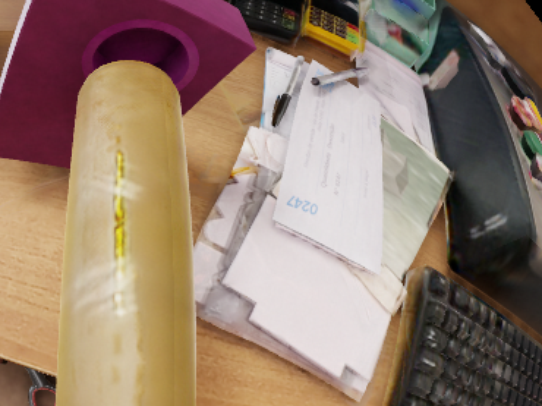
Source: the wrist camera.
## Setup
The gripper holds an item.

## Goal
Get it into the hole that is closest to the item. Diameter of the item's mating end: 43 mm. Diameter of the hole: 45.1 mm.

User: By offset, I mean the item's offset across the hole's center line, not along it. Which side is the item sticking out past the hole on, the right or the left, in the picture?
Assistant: left
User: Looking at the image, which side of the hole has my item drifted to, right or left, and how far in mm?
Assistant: Left, 6.8 mm
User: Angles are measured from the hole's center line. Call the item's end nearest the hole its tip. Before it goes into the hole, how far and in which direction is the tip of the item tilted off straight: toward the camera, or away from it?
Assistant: 3° away from the camera
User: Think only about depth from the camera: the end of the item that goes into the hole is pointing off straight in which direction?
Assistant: Away from the camera
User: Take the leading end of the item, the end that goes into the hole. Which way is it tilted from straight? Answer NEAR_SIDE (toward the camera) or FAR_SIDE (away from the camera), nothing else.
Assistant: FAR_SIDE
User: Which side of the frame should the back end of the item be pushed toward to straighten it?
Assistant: Right
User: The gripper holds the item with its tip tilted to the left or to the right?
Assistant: The tip is tilted to the right.
